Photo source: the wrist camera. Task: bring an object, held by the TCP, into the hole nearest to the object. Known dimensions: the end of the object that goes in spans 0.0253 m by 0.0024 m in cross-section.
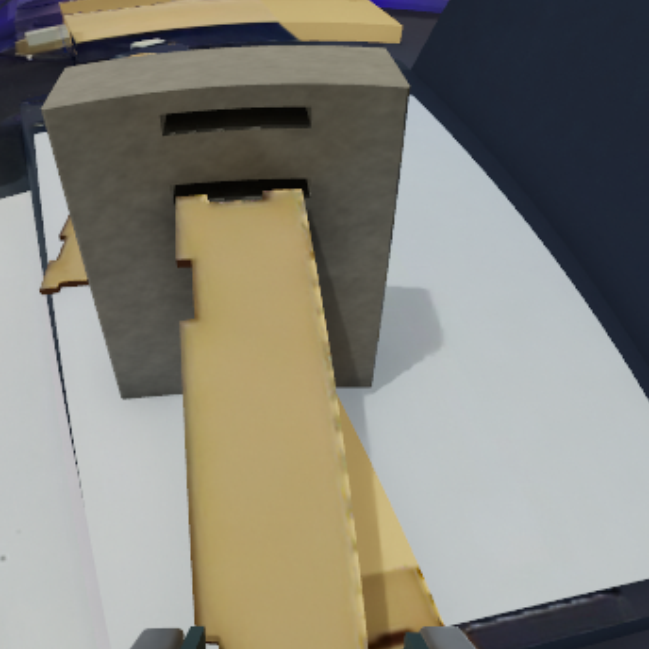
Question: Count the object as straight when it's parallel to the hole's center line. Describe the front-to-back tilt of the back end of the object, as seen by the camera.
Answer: Leaning away from the camera

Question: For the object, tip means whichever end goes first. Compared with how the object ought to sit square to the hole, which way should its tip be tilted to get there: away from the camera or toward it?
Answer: Away from the camera

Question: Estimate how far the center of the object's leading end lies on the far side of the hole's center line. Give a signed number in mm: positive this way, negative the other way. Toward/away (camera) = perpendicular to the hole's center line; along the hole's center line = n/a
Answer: 0.4

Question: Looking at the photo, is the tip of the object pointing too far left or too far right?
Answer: It's pointing too far left.
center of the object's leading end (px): (239, 195)
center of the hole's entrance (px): (240, 190)
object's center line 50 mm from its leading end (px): (256, 391)
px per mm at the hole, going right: 5.0
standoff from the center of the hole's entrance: 1.5 mm
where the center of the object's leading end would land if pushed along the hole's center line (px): (239, 191)
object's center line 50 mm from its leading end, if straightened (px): (244, 349)
